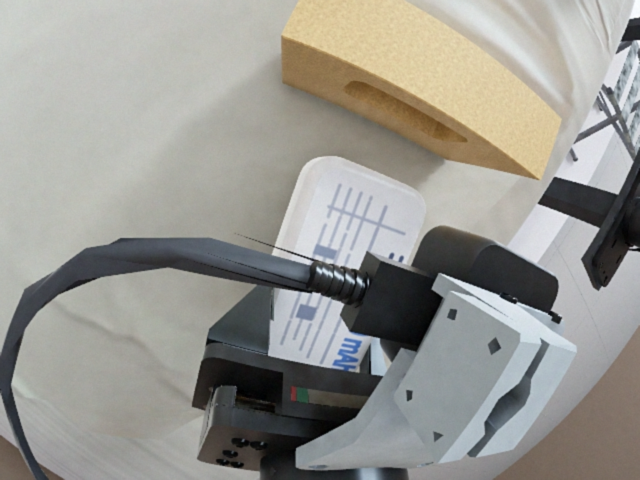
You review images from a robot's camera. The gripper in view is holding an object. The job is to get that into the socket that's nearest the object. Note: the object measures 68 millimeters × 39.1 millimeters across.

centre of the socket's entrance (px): (404, 113)
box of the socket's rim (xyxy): [339, 77, 473, 143]
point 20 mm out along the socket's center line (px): (390, 146)
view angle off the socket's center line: 77°
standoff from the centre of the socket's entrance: 37.2 mm
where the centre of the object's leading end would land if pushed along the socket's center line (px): (396, 110)
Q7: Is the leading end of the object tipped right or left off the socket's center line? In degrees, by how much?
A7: left, 3°
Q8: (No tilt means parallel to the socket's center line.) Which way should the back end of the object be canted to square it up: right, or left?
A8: It should be canted left.
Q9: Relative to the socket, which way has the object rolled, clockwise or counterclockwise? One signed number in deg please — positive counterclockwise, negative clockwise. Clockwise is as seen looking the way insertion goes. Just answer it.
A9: -2
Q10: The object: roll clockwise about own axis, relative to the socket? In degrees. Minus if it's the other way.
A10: 2
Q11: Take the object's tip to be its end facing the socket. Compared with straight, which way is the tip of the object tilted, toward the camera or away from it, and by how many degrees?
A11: Away from the camera, 5°
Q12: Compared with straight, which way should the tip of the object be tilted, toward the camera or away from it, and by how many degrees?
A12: Toward the camera, 5°
